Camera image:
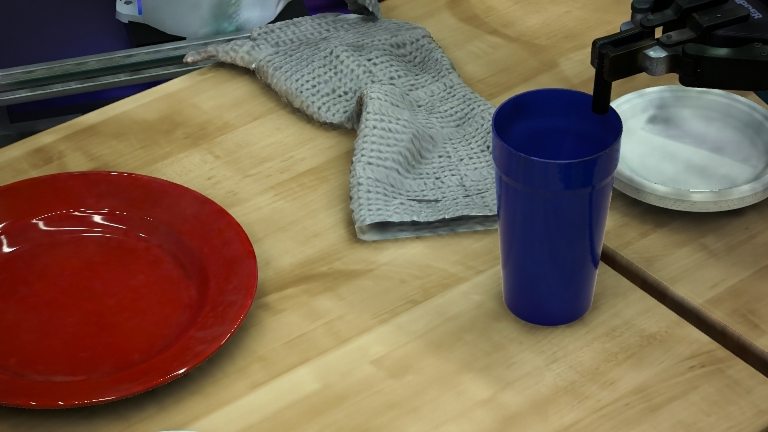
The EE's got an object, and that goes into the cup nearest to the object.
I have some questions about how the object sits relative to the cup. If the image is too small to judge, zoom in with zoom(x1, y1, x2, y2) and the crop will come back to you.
zoom(358, 0, 768, 410)
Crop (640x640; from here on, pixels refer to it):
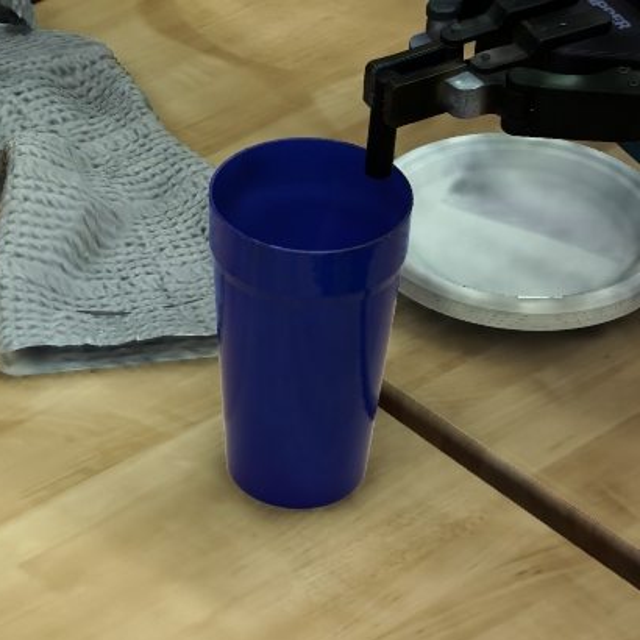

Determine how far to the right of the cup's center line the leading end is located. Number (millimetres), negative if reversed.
28.0

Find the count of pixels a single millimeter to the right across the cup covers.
2.4

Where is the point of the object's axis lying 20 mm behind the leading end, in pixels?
(382, 132)

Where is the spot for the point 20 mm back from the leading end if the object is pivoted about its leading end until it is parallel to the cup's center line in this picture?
(380, 132)

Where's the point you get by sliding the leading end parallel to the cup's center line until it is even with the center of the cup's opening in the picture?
(378, 172)

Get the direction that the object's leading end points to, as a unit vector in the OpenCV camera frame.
[-0.02, 0.79, 0.61]

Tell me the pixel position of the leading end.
(378, 171)

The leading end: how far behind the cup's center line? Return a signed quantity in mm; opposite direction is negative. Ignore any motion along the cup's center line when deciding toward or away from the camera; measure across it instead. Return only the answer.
18.6

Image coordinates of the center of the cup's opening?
(310, 193)

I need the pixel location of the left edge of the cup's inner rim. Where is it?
(211, 187)

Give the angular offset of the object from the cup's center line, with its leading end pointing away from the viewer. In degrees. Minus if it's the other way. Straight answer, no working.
0

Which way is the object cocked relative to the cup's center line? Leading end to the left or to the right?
Left

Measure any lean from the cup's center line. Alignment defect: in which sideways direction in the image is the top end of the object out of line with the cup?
Right

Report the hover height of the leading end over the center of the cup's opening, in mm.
0.7
